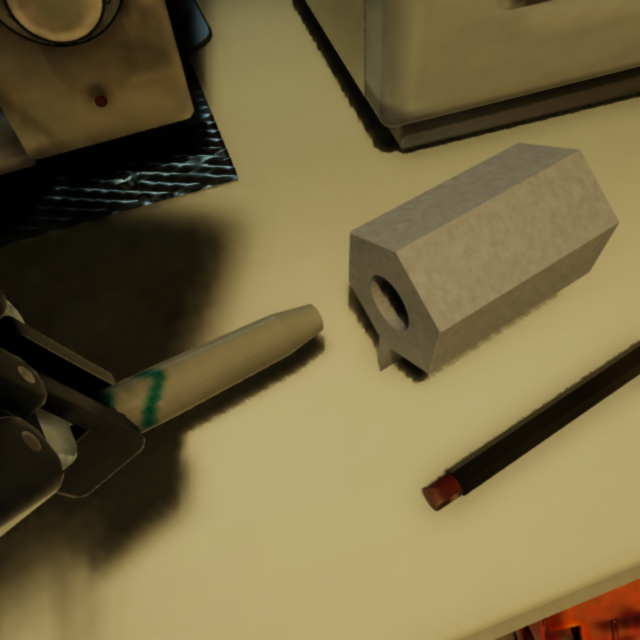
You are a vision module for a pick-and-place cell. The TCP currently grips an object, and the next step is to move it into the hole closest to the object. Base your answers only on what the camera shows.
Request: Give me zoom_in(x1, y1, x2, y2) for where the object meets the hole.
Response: zoom_in(90, 140, 460, 510)
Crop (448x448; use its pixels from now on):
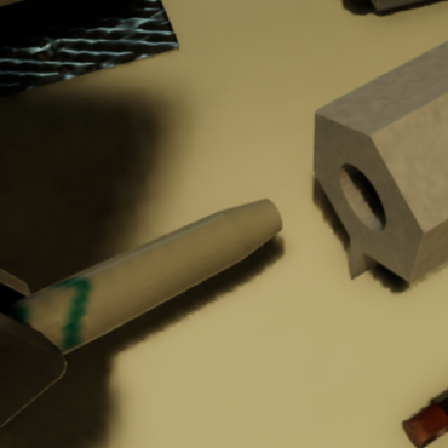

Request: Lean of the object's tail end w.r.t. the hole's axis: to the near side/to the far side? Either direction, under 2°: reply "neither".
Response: Near side

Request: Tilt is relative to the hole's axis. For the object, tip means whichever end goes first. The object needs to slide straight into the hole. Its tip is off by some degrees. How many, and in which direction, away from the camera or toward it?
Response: 3.6 degrees, away from the camera.

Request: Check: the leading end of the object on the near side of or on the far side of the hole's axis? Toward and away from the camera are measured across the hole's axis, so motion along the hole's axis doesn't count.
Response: Far side

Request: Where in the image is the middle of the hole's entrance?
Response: (361, 197)

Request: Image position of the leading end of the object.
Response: (273, 214)

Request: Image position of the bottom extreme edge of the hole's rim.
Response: (381, 231)

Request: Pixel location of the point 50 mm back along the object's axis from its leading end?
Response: (73, 312)

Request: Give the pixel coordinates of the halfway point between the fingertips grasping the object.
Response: (10, 359)

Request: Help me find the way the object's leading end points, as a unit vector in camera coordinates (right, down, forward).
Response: [0.85, -0.42, 0.34]

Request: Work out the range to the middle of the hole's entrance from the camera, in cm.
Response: 16.3 cm

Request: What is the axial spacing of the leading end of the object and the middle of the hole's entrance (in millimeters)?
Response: 18 mm

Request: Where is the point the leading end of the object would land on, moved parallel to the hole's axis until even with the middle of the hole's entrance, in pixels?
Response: (335, 179)

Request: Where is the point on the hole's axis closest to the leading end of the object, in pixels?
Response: (298, 235)

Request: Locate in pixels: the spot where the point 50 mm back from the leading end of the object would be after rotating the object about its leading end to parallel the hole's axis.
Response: (79, 324)

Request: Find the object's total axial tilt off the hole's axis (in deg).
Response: 4.8°
